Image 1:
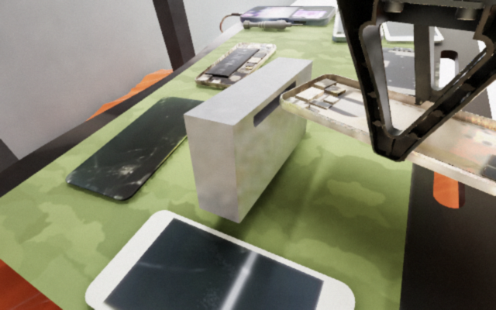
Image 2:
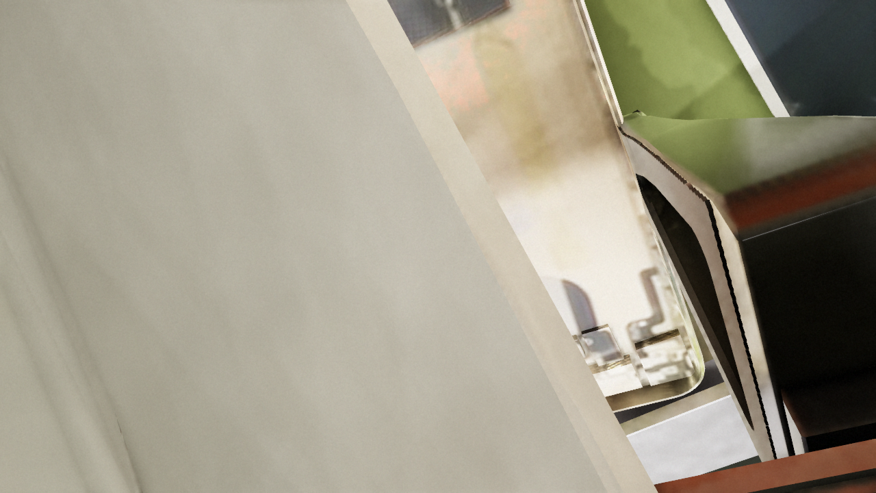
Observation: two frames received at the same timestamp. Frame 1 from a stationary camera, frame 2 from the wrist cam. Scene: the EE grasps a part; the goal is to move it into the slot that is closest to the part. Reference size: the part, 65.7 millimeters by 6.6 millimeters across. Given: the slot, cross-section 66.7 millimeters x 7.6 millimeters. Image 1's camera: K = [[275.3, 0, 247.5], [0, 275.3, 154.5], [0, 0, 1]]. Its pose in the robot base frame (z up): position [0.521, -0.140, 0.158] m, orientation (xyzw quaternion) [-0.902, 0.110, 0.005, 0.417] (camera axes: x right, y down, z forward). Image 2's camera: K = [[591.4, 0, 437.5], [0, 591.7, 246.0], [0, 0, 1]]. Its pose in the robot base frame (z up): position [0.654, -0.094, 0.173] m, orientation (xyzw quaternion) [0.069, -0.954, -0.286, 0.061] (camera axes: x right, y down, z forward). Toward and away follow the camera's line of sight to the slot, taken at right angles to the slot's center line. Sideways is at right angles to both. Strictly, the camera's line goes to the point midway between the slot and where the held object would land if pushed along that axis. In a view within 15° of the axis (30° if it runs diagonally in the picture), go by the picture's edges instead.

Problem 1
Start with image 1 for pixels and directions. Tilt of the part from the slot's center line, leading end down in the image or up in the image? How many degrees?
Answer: 10 degrees up
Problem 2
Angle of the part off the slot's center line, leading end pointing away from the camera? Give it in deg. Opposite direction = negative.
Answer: 12
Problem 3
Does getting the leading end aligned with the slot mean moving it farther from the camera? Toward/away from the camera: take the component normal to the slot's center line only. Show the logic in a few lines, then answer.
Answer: Image 1: leading end at (302, 87), slot at (277, 101)
Image 2: leading end at (588, 411), slot at (692, 381)
Let g be the gap along the axis, d the offset away from image 1's camera, and s the offset downward in image 1
s ≈ -11.4 mm
In image 1 it looks 15.2 mm out along the axis: 0.94 g + 0.35 d + 0.01 s = 15.2
In image 2 it looks -26.5 mm across the axis (right is positive): -0.75 d + 0.67 s = -26.5
Solving: g = 6.9 mm, d = 25.1 mm
Final answer: No
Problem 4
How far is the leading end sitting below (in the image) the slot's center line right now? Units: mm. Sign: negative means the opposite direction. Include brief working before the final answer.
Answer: Leading end at (302, 87), slot at (277, 101)
Gap along the axis ≈ 6.9 mm
Pushed straight in, it lands at (293, 85)
Its miss has a component of 17.6 px up in the image
Scale that way ≈ 1.55 px/mm
Offset = 17.6 / 1.55 = 11.4 mm
Final answer: -11.4
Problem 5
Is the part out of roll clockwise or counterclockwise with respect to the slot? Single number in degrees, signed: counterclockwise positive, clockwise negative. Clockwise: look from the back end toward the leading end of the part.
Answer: 1
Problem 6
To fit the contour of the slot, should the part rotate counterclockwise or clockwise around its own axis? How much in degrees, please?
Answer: 1 degree clockwise
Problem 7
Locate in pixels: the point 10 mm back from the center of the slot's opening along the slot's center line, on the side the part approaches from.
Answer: (292, 103)
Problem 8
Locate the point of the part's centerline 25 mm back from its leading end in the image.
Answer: (335, 98)
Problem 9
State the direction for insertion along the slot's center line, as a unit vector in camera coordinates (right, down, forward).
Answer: [-0.88, -0.24, 0.41]
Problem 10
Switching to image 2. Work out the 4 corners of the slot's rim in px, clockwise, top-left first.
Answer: (581, 415), (816, 315), (831, 338), (585, 437)
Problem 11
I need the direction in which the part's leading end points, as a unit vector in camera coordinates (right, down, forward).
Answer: [0.44, 0.75, 0.50]
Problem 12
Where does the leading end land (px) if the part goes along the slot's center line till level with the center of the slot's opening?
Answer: (601, 422)
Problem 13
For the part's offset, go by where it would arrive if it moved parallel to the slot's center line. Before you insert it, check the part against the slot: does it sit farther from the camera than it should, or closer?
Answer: Farther
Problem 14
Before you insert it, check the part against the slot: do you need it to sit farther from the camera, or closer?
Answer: Closer
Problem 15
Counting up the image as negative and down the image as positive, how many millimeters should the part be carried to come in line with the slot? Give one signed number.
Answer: -25.3 mm
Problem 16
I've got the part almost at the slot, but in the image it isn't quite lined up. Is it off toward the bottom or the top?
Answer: bottom
